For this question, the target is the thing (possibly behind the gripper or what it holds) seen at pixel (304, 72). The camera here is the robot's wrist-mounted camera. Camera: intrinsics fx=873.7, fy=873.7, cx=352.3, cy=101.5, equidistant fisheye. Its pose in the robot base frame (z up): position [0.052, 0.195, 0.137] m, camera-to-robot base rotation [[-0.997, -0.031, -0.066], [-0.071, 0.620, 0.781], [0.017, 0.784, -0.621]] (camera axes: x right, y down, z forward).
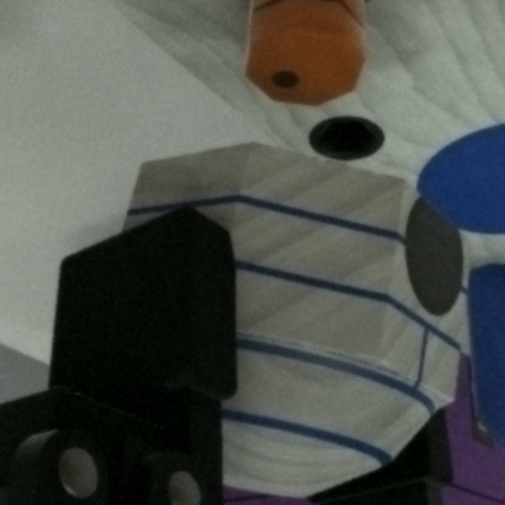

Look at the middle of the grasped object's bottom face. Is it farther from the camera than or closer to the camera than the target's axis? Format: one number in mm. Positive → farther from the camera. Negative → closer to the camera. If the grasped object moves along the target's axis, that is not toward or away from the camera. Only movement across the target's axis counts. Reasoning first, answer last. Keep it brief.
Leading end at [298, 227], target at [304, 72]
Gap along the axis ≈ 21.1 mm
Pushed straight on, it lands at [301, 89]
Its miss has a component of 17.1 px farther from the camera
Scale that way ≈ 4.89 px/mm
Offset = 17.1 / 4.89 = 3.5 mm
=> 3.5
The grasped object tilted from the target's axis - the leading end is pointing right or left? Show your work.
Leading end at [298, 227]
30 mm back along its center line: [248, 478]
If it were straight, that would be at [294, 476]
The difference has a component of 46.9 px left
At about 9.56 px/mm, that's 46.9 / 9.56 = 4.9 mm
Its rear end leans asin(4.9 / 30) = 9° that way, so its leading end points right
=> Right
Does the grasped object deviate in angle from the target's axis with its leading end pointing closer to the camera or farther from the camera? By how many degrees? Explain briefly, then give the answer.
If it were straight, the grasped object would be seen about 60° from end-on
It's seen about 68° from end-on
Its rear end leans 68 - 60 = 8° farther from the camera, so its leading end points closer to the camera
=> Closer, 8 deg
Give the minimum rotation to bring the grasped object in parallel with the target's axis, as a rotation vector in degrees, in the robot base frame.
[7, -9, 0]
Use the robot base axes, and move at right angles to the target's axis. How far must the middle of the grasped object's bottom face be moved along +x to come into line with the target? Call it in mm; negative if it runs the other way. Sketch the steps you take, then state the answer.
Move right ≈ 0.3 mm, along [-1.00, -0.01, 0.00]
Move farther from the camera ≈ -3.5 mm, along [-0.01, 1.00, 0.00]
x: 0.3 × -1.0 + -3.5 × -0.01 = -0.3 mm
=> -0.3
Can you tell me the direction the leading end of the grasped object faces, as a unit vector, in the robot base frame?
[-0.16, -0.13, -0.98]
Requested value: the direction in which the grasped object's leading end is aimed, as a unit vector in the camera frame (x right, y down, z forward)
[0.15, -0.84, 0.52]
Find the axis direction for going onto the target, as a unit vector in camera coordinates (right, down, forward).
[-0.02, -0.78, 0.62]
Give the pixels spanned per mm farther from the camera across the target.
5.0
